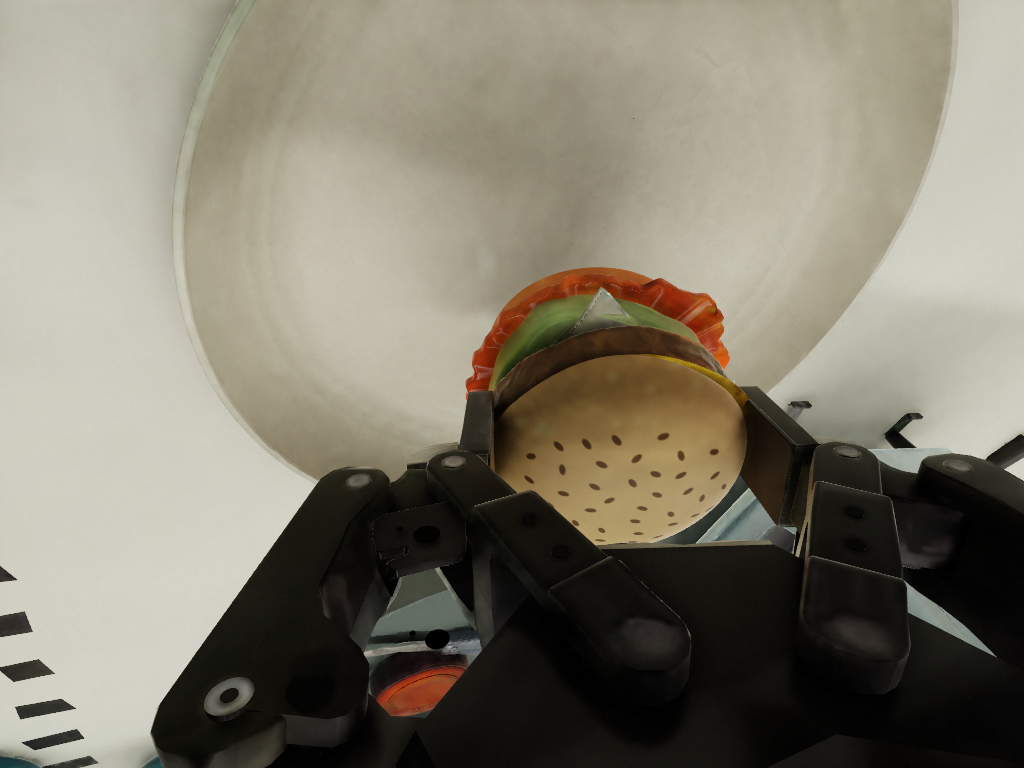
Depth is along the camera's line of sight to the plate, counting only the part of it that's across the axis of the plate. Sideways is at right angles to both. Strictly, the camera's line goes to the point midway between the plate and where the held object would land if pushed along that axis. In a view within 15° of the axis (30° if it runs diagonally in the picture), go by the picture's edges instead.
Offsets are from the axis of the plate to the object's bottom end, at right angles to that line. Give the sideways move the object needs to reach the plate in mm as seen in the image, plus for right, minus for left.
+13.9 mm
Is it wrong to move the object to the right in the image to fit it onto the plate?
No
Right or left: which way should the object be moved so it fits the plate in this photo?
right
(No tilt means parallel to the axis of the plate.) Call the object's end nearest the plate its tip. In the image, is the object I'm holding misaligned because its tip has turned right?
Yes
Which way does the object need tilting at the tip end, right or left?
Left
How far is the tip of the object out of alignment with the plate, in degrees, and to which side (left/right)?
13 degrees, right
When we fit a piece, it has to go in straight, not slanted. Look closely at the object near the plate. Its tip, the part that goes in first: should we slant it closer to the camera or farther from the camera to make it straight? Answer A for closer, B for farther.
A
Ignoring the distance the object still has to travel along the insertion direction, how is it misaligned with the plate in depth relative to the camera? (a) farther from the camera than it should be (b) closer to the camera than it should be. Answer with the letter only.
a
